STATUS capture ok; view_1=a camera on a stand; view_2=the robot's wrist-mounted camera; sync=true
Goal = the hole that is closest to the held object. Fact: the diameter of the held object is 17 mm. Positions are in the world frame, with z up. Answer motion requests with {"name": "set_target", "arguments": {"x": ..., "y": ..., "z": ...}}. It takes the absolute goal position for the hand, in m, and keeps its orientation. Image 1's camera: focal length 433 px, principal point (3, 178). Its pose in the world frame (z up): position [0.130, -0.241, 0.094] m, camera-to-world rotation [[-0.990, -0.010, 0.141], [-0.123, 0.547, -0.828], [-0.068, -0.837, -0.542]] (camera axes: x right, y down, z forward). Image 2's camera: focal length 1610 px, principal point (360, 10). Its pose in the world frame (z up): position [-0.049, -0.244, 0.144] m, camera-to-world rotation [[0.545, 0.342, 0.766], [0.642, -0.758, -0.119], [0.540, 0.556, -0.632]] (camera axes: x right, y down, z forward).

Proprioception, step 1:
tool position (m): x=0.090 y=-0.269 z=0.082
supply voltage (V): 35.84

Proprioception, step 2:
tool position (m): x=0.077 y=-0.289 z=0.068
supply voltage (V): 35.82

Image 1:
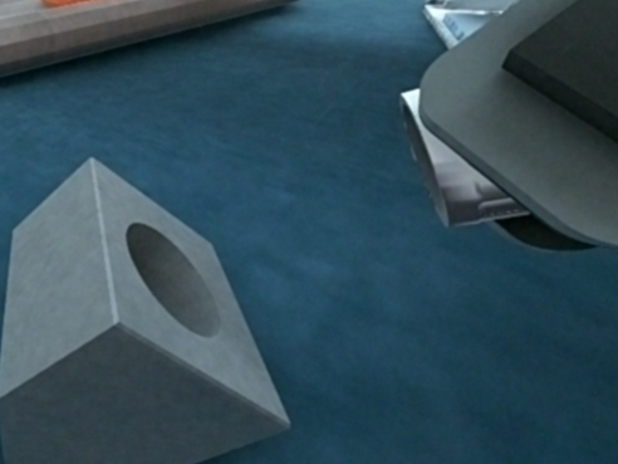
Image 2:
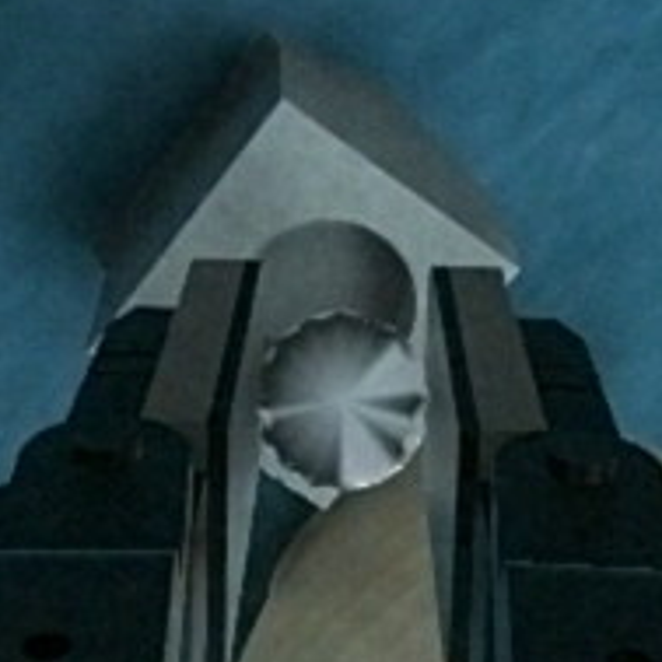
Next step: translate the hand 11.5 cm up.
{"name": "set_target", "arguments": {"x": 0.077, "y": -0.289, "z": 0.183}}
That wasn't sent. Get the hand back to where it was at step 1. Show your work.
Now at x=0.077 y=-0.289 z=0.068
Move by x=0.013 y=0.020 z=0.014
x: 0.077 + 0.013 = 0.090
y: -0.289 + 0.020 = -0.269
z: 0.068 + 0.014 = 0.082
So: {"name": "set_target", "arguments": {"x": 0.090, "y": -0.269, "z": 0.082}}
